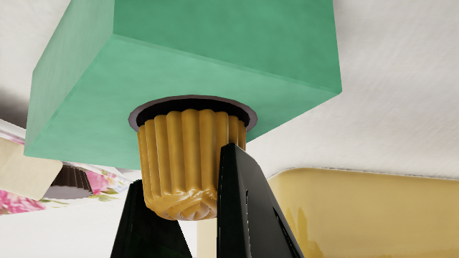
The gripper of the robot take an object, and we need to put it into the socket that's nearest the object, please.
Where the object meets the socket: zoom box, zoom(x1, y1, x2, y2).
zoom(100, 48, 310, 258)
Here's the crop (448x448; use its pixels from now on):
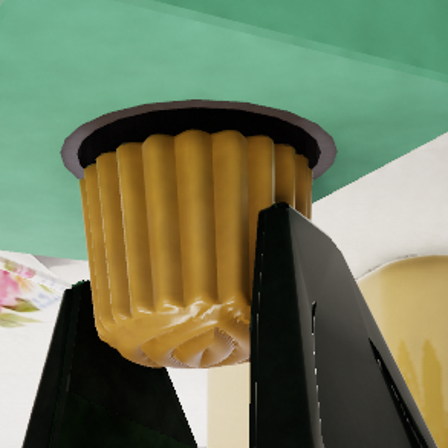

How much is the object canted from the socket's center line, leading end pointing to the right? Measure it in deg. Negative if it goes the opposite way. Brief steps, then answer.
Leading end at (196, 177)
20 mm back along its center line: (203, 339)
If it were straight, that would be at (196, 340)
The difference has a component of 7.0 px to the right
At about 8.67 px/mm, that's 7.0 / 8.67 = 0.8 mm
Its rear end leans asin(0.8 / 20) = 2° that way, so its leading end points to the left
So: -2

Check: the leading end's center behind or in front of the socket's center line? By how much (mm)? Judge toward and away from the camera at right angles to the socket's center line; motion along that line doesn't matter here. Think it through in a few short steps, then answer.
Leading end at (196, 177), socket at (199, 158)
Gap along the axis ≈ 1.7 mm
Pushed straight in, it lands at (196, 164)
Its miss has a component of 6.3 px away from the viewer
Scale that way ≈ 2.9 px/mm
Offset = 6.3 / 2.9 = 2.2 mm
So: Behind, 2.2 mm

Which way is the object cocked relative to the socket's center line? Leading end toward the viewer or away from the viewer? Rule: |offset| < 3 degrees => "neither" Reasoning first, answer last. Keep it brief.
If it were straight, the object would be seen about 70° from end-on
It's seen about 69° from end-on
Its rear end leans 70 - 69 = 1° toward the viewer, so its leading end points away from the viewer
So: neither
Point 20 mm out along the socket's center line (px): (200, 321)
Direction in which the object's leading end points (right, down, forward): [-0.07, -0.93, 0.37]
